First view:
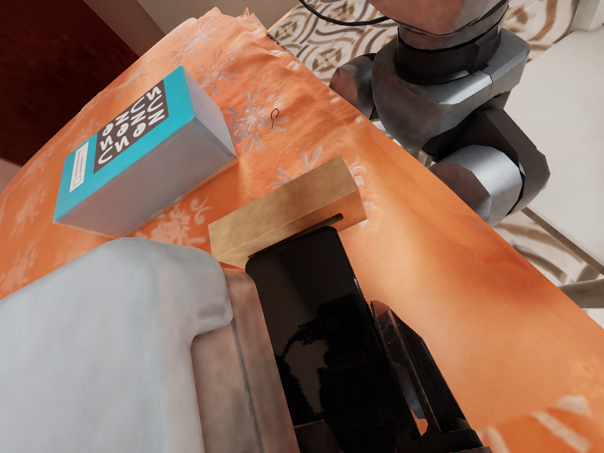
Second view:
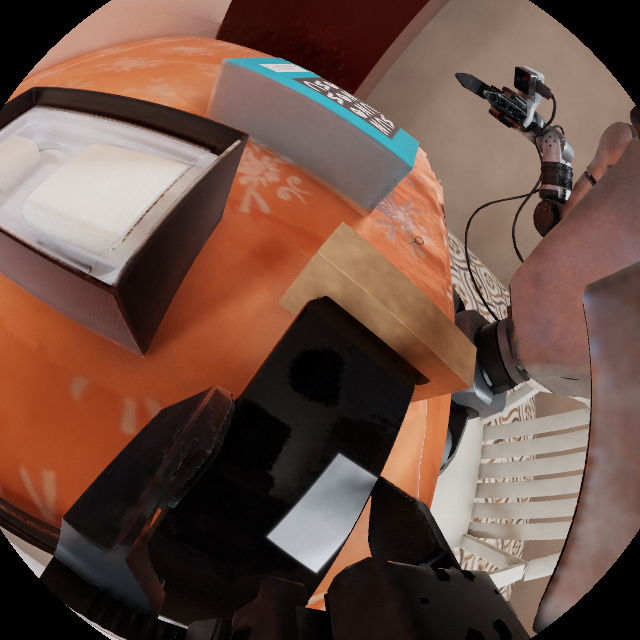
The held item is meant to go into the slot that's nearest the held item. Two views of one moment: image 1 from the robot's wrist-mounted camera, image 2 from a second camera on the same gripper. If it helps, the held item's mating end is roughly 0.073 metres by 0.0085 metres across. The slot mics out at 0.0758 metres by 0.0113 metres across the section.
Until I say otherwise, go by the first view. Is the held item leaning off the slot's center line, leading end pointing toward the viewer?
Yes
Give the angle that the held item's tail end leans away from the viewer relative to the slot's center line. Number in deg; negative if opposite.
3
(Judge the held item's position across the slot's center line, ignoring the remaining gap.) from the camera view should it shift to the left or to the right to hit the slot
to the right
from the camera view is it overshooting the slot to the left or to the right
to the left
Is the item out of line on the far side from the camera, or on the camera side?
On the far side from the camera, 2.0 mm.
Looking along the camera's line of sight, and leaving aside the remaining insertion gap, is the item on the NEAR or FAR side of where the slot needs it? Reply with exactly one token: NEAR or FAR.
FAR
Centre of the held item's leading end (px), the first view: (287, 243)
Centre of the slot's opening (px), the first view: (294, 238)
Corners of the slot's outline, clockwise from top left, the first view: (246, 257), (341, 212), (344, 218), (254, 260)
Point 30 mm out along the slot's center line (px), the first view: (307, 277)
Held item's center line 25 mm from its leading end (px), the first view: (297, 276)
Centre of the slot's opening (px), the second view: (377, 345)
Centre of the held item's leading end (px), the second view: (368, 341)
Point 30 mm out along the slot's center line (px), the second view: (356, 395)
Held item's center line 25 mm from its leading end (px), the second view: (347, 381)
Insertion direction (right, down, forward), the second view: [0.43, -0.70, 0.58]
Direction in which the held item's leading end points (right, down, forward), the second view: [0.47, -0.70, 0.54]
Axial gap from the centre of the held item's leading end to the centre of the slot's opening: 1.2 mm
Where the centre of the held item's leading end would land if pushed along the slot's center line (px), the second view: (369, 339)
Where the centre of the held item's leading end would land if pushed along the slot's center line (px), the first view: (287, 241)
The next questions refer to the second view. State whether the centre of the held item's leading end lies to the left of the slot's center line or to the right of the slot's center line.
Left
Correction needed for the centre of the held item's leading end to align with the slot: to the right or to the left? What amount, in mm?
Right, 5.3 mm
